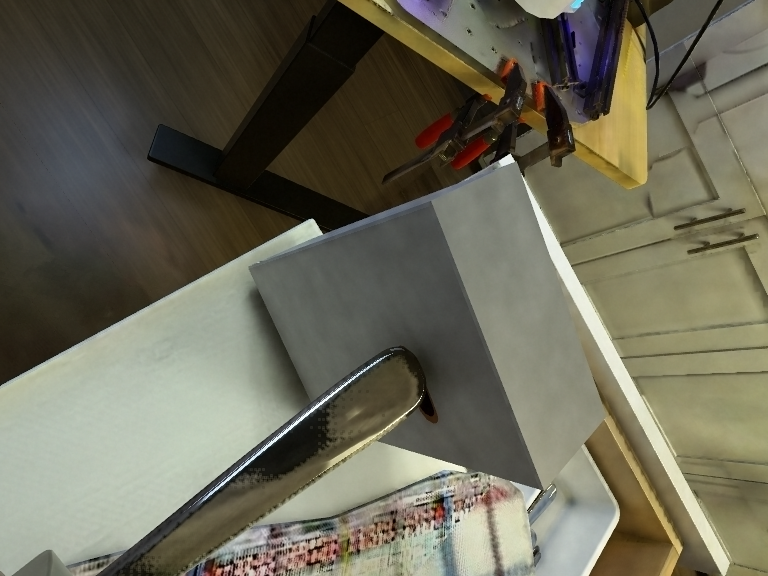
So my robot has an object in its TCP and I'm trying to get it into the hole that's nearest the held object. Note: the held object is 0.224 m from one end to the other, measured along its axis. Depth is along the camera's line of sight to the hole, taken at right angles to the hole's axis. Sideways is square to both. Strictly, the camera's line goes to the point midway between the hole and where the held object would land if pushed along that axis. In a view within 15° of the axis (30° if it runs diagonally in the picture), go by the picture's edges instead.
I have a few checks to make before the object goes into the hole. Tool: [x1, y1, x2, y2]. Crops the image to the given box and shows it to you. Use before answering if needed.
[110, 196, 490, 576]
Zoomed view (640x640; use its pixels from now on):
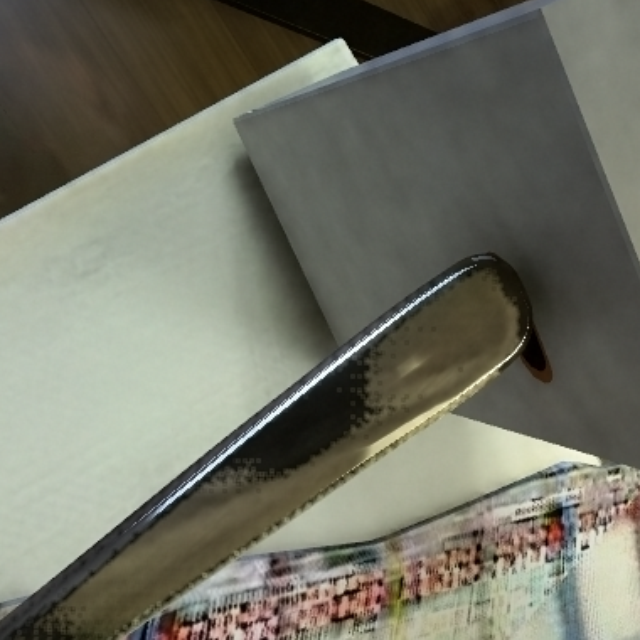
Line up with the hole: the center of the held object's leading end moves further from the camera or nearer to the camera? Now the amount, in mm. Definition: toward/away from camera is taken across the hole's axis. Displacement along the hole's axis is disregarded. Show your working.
Leading end at (522, 286), hole at (516, 318)
Gap along the axis ≈ 1.1 mm
Pushed straight in, it lands at (526, 283)
Its miss has a component of 28.7 px nearer to the camera
Scale that way ≈ 3.12 px/mm
Offset = 28.7 / 3.12 = 9.2 mm
=> further, 9.2 mm
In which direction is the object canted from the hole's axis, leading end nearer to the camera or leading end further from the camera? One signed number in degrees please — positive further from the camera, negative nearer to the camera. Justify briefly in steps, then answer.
Leading end at (522, 286)
50 mm back along its center line: (255, 482)
If it were straight, that would be at (258, 478)
The difference has a component of 6.4 px further from the camera
At about 1.6 px/mm, that's 6.4 / 1.6 = 4.0 mm
Its rear end leans asin(4.0 / 50) = 5° that way, so its leading end points nearer to the camera
=> -5
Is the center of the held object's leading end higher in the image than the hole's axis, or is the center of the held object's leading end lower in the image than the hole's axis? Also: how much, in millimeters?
higher, 3.7 mm
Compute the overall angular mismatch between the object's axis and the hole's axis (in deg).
5 degrees
